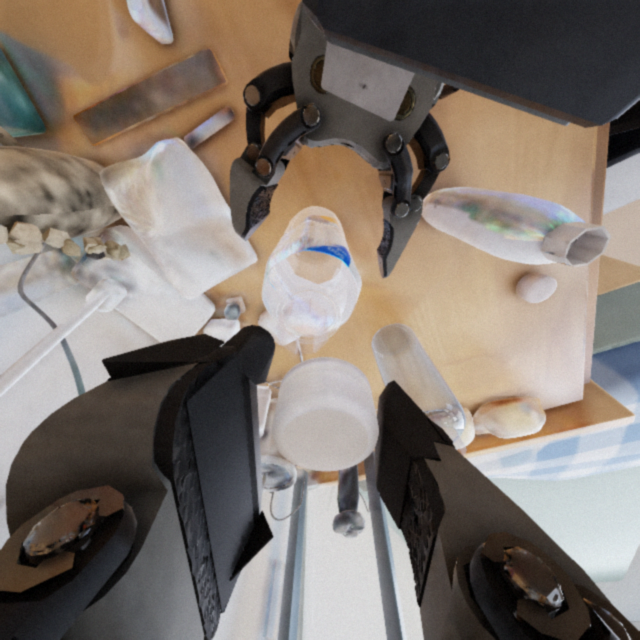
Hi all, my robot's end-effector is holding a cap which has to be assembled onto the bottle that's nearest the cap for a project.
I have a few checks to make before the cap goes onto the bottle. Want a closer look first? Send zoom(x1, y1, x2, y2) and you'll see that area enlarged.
zoom(190, 250, 410, 470)
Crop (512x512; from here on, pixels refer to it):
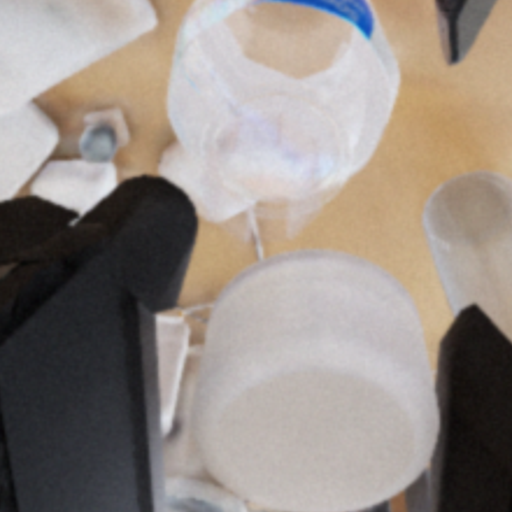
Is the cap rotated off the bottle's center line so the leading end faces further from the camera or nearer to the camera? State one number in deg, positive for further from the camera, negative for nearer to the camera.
5.1
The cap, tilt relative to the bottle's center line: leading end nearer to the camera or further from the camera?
Further
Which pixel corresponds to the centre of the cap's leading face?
[314, 334]
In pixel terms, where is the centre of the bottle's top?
[261, 196]
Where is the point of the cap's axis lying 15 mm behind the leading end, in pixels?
[314, 426]
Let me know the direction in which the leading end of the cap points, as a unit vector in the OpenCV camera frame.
[0.02, -0.44, 0.90]
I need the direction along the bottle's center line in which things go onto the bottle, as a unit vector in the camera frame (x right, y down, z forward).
[0.00, -0.52, 0.85]
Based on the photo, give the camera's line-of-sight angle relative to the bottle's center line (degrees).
35.0°
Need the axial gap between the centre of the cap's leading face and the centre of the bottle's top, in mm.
34.5 mm
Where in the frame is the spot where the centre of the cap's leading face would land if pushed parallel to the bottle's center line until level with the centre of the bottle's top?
[311, 195]
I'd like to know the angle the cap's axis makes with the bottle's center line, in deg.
5.2°
